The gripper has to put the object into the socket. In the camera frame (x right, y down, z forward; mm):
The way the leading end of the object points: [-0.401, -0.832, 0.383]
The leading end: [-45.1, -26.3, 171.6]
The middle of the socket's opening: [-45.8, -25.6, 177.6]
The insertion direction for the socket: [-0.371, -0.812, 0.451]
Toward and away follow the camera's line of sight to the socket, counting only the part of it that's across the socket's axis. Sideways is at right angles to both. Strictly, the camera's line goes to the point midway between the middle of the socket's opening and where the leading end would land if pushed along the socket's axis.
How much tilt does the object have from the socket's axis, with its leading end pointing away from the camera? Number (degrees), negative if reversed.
-3.9
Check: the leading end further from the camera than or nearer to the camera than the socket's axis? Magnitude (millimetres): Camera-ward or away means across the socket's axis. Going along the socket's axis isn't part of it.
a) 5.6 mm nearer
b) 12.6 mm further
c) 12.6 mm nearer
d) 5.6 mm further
a
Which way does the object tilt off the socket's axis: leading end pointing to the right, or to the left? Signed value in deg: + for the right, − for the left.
-2.0
